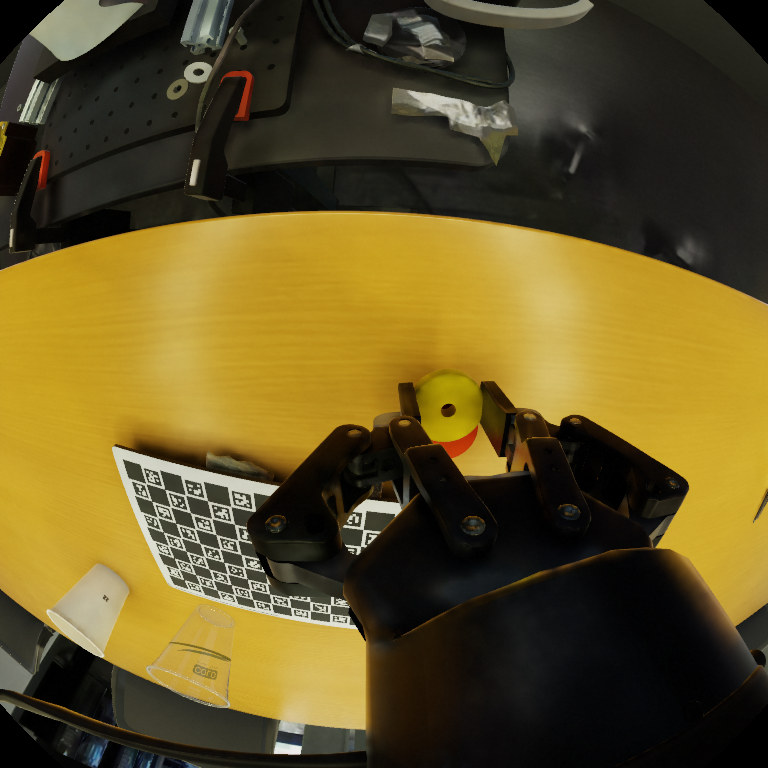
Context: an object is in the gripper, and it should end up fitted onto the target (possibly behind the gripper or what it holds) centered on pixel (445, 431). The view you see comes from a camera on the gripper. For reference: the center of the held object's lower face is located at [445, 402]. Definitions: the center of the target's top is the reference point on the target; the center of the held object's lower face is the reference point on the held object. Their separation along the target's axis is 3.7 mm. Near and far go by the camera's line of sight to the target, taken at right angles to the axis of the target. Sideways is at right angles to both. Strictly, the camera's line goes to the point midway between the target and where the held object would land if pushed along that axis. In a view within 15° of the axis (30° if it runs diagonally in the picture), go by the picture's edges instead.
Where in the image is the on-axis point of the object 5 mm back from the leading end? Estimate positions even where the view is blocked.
[446, 406]
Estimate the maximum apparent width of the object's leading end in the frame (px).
73 px
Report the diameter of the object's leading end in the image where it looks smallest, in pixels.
64 px
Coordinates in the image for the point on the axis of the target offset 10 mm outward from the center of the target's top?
[447, 440]
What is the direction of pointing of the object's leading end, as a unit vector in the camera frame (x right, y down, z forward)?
[-0.02, -0.39, 0.92]
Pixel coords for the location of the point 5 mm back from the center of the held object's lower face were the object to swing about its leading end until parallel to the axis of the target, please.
[446, 406]
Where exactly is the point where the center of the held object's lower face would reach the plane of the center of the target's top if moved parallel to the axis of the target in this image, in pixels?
[443, 399]
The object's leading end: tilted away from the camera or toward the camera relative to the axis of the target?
Toward
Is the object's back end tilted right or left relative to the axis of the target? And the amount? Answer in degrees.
0°
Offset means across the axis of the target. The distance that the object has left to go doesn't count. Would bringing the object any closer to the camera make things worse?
Yes
